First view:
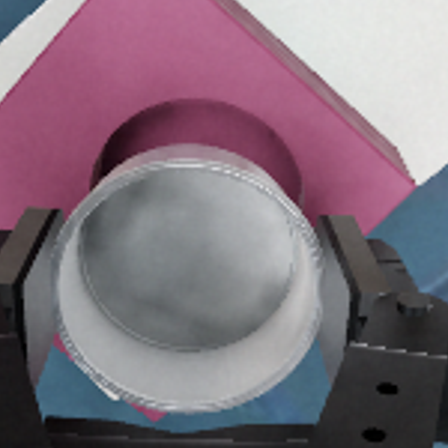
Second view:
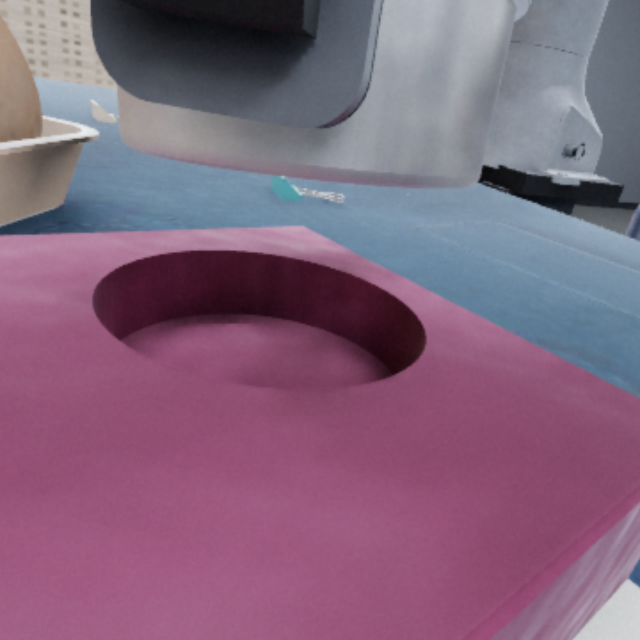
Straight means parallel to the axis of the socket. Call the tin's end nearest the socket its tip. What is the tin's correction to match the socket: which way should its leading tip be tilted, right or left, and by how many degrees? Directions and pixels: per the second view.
Left, 4 degrees
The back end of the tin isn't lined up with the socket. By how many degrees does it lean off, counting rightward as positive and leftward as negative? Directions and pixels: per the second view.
-4°
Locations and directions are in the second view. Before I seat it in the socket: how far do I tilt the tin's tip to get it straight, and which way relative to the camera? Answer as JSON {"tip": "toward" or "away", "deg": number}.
{"tip": "away", "deg": 5}
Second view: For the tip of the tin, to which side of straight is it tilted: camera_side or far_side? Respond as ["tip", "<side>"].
["tip", "camera_side"]
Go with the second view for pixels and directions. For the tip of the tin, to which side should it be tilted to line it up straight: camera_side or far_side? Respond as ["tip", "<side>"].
["tip", "far_side"]
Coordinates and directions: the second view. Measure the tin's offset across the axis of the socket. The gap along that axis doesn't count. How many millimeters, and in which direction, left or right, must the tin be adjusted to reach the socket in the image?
3 mm, left
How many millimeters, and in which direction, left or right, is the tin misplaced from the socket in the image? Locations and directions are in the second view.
3 mm, right
